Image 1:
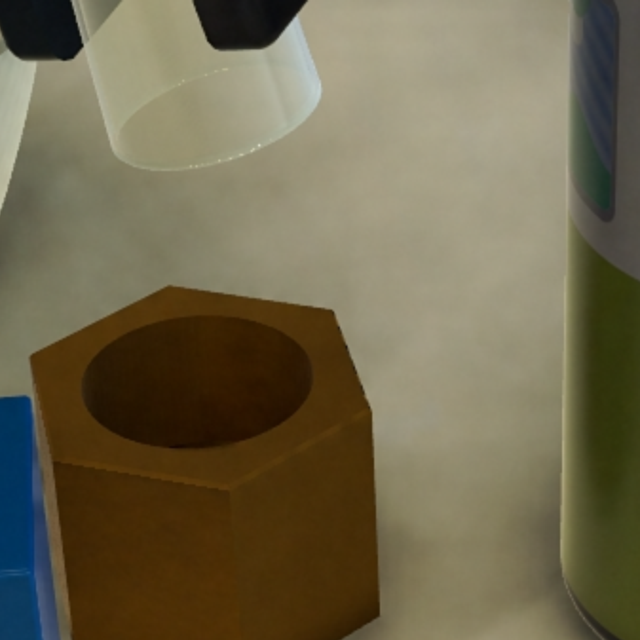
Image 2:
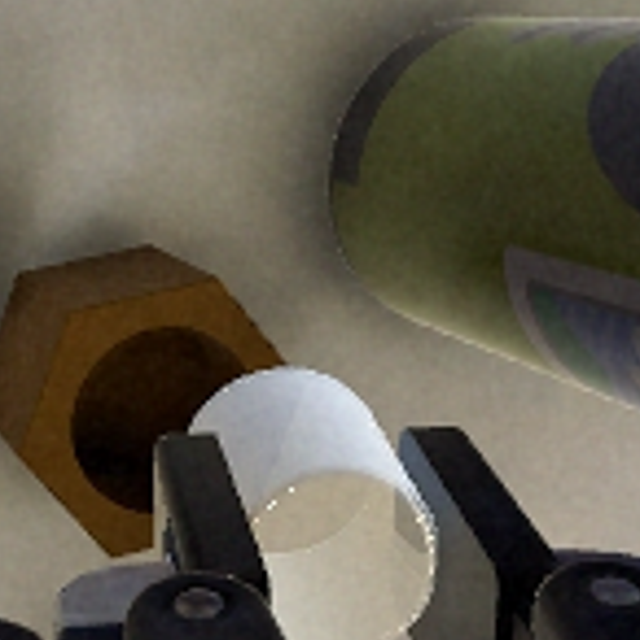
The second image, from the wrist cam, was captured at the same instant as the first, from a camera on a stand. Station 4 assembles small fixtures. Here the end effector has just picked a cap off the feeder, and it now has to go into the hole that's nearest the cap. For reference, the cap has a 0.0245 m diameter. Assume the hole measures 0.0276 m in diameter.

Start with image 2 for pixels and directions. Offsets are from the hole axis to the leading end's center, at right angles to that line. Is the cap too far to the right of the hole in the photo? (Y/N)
Y
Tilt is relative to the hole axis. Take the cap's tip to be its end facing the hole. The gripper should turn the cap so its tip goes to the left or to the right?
So the tip goes to the left.
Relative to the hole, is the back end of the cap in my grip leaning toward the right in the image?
No
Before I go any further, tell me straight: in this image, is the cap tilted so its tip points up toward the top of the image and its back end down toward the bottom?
Yes
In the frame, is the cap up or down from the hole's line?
It's up from the line in the frame.
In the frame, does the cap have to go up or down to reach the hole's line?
It has to go down in the frame.
